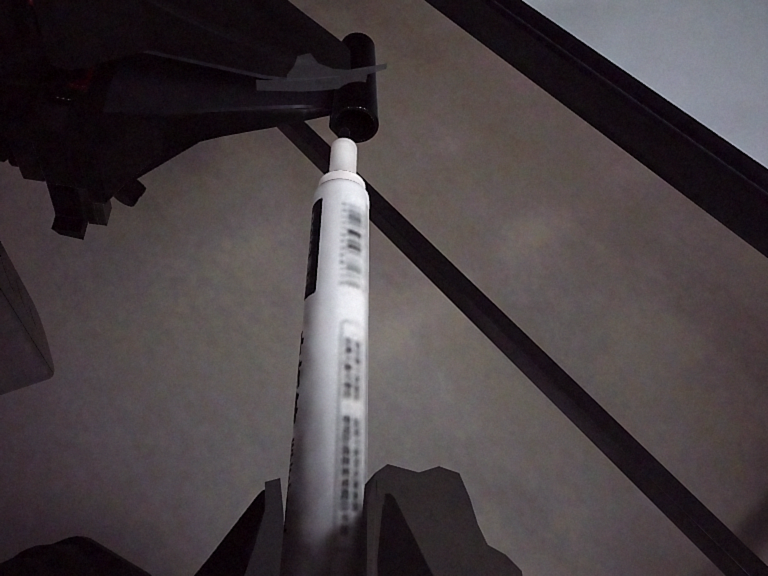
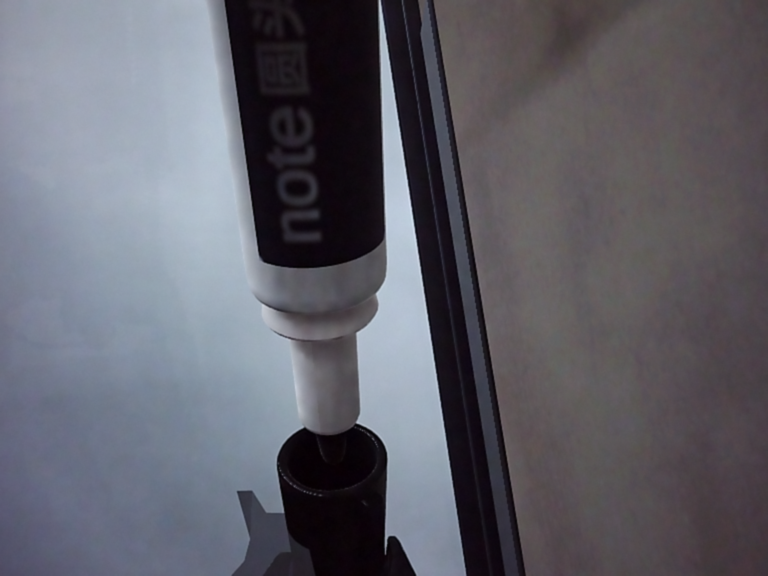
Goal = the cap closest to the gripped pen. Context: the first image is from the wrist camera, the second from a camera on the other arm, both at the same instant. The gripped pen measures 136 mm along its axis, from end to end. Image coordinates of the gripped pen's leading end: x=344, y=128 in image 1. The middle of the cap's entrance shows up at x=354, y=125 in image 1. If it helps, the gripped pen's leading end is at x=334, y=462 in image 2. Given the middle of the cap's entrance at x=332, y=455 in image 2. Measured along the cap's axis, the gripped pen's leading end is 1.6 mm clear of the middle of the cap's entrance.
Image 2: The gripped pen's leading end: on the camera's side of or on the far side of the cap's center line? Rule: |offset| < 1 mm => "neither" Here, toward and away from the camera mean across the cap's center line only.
camera's side
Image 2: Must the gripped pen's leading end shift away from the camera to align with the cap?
yes
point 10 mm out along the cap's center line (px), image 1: x=353, y=150
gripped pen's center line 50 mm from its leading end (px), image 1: x=338, y=269
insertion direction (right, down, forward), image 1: [0.00, -0.87, 0.50]
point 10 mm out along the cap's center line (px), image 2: x=328, y=394
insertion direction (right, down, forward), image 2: [0.01, 0.86, 0.51]
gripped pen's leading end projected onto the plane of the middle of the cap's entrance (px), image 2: x=334, y=471
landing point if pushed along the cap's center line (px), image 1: x=344, y=124
